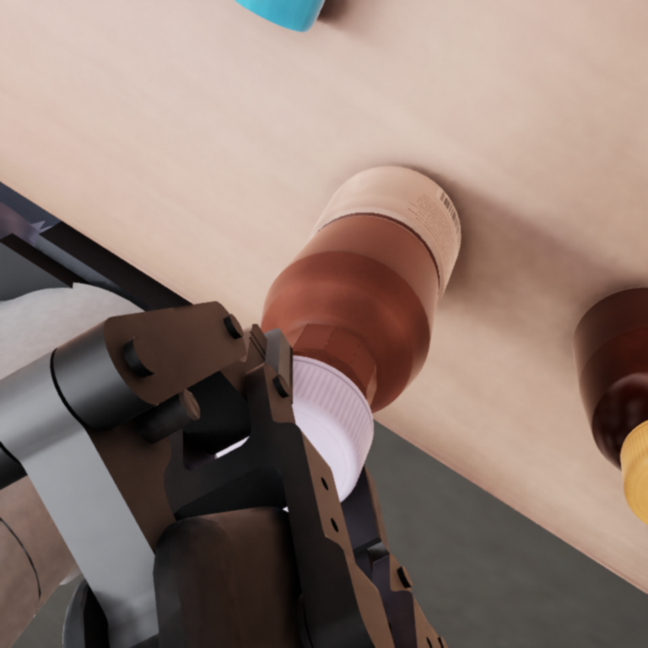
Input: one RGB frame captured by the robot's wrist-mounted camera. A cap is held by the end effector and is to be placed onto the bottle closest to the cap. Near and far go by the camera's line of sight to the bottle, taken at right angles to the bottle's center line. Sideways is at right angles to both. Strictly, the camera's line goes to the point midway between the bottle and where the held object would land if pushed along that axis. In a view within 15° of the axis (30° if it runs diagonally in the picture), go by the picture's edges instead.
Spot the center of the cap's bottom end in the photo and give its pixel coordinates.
[303, 415]

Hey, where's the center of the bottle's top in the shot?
[311, 396]

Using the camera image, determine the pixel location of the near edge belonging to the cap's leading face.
[329, 362]

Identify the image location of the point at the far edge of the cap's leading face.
[280, 461]

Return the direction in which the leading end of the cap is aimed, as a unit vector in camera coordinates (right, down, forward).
[0.26, -0.48, 0.84]

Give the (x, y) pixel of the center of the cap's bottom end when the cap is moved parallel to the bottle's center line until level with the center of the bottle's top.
[319, 383]

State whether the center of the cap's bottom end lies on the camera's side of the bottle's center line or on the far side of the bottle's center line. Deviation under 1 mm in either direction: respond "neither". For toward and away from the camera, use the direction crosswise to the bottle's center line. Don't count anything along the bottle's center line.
camera's side
